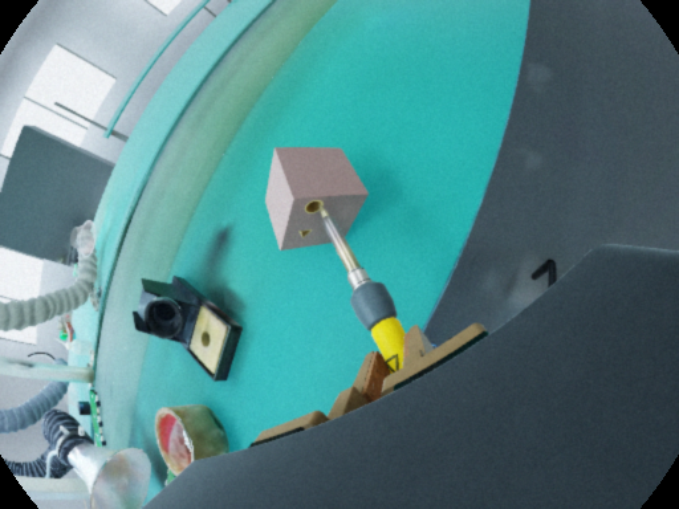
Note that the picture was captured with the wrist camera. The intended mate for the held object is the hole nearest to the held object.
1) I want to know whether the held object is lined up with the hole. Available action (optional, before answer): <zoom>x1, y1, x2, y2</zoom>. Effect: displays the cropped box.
<zoom>270, 140, 410, 280</zoom>
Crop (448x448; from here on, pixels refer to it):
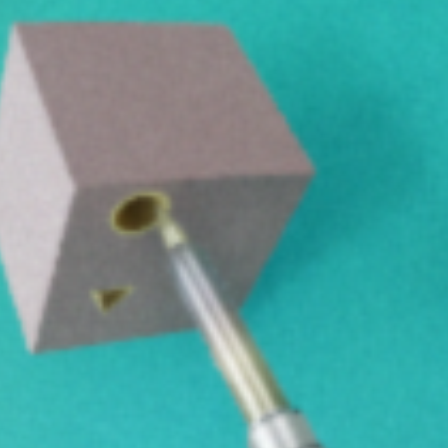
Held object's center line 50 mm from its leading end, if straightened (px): (251, 418)
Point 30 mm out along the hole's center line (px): (190, 332)

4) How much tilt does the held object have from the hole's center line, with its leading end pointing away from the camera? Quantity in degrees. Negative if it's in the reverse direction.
7
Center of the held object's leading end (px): (156, 205)

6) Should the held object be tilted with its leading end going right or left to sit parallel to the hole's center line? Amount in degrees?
Right, 3°

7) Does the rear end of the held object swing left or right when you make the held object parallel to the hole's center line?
Left
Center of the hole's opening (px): (139, 213)
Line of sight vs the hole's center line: 53°
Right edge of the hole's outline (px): (164, 202)
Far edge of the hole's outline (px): (146, 227)
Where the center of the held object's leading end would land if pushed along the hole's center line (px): (154, 201)
